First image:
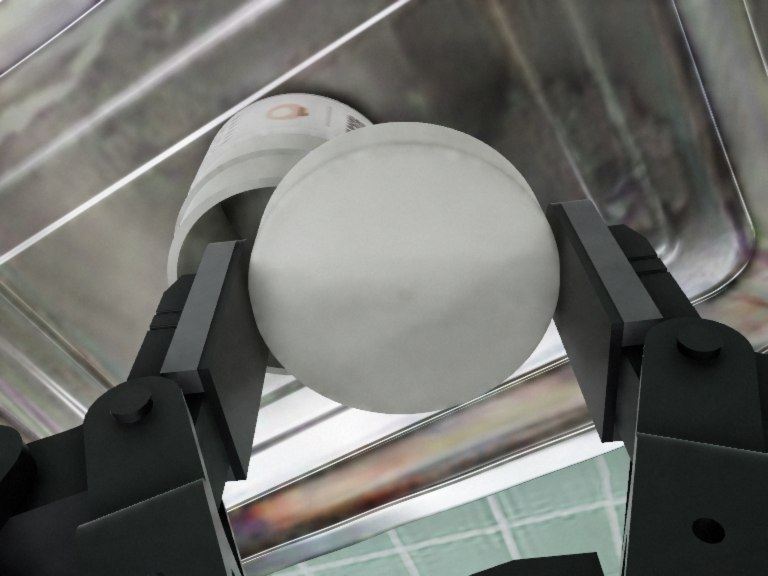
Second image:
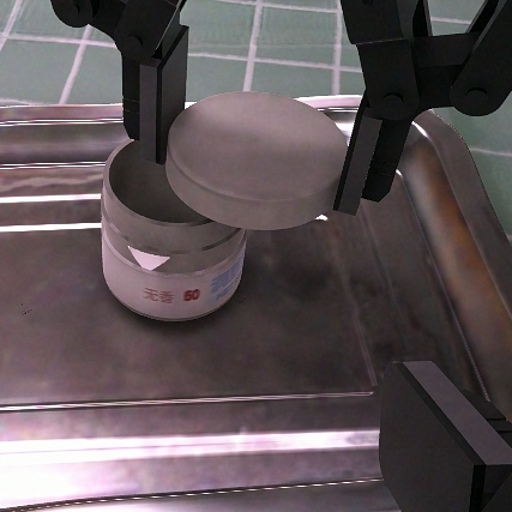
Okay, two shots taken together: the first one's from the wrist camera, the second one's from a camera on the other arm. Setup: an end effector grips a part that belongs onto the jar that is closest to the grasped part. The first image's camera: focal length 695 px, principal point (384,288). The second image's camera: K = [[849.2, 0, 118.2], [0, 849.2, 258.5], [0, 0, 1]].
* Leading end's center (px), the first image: (402,263)
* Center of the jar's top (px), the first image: (287,285)
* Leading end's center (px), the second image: (253,171)
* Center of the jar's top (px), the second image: (176,174)
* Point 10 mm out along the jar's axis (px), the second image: (177,150)
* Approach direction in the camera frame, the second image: [0.01, 0.67, 0.74]
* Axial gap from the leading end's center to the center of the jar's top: 4.7 mm
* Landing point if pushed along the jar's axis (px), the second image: (251,182)
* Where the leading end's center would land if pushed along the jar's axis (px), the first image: (400,250)
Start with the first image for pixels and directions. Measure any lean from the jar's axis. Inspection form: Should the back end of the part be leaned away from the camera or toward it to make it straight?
The back end should be leaned 3.5° away from the camera.
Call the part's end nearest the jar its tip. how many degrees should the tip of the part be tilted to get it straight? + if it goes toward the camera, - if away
+3.5°
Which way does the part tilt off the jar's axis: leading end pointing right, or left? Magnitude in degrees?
Right, 0.6°
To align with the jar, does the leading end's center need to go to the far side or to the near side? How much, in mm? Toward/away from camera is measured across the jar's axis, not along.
Far side, 9.1 mm
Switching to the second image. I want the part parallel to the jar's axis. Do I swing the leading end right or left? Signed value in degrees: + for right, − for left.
+0.9
